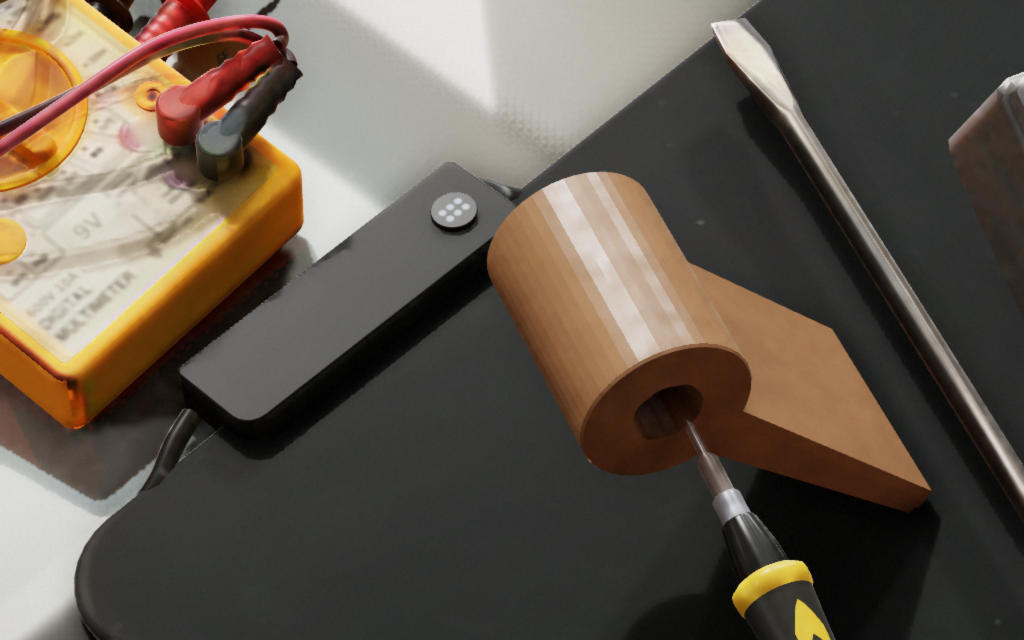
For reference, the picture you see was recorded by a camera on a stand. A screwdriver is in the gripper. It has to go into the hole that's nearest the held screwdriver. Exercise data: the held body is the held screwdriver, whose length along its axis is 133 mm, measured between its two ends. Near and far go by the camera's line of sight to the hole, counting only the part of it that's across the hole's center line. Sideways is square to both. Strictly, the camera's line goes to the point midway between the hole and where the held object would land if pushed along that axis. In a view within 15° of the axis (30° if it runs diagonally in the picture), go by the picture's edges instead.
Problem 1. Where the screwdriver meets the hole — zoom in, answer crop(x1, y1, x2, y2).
crop(580, 330, 800, 550)
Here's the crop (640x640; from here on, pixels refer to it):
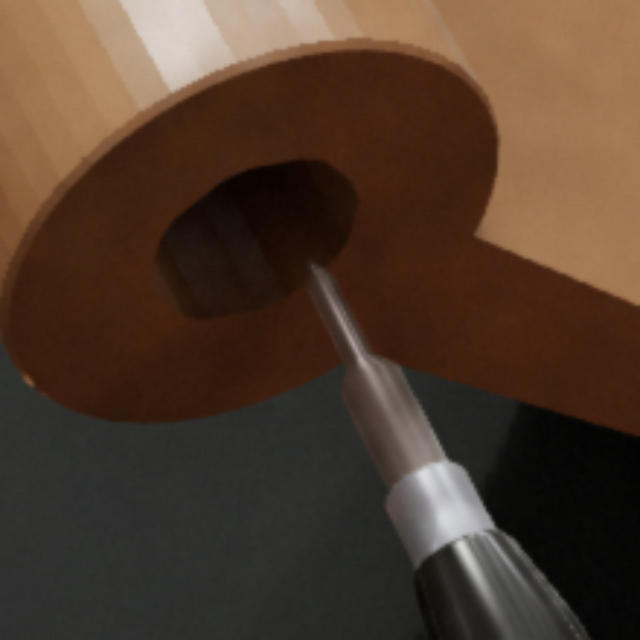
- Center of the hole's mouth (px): (255, 239)
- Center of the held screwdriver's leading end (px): (308, 258)
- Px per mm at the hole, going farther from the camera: 9.5
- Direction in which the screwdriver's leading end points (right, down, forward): [-0.39, -0.81, 0.44]
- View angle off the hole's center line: 55°
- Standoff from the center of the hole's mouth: 0.9 mm
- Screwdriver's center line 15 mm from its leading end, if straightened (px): (409, 437)
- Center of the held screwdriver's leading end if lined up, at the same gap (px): (261, 250)
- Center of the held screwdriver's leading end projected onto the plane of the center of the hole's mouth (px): (302, 247)
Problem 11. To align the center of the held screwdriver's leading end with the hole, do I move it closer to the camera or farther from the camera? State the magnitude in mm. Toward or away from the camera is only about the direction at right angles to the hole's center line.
3.2 mm closer
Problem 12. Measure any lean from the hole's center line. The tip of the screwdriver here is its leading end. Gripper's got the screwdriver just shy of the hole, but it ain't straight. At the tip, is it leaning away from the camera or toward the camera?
Toward
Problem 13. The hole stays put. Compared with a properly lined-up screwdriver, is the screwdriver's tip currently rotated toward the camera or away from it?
The tip is rotated 11° toward the camera.
